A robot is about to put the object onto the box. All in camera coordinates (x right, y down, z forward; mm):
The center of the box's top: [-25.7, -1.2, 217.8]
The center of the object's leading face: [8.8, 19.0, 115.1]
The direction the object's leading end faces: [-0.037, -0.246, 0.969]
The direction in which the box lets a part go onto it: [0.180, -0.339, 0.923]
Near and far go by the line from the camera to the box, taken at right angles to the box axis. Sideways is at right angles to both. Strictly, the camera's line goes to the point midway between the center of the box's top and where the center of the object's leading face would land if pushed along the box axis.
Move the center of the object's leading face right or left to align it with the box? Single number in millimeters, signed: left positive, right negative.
38.3

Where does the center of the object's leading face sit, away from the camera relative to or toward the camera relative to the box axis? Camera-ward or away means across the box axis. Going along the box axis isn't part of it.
Toward

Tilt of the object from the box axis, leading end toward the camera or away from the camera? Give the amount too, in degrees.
11 degrees away

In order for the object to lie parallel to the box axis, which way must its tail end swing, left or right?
Left
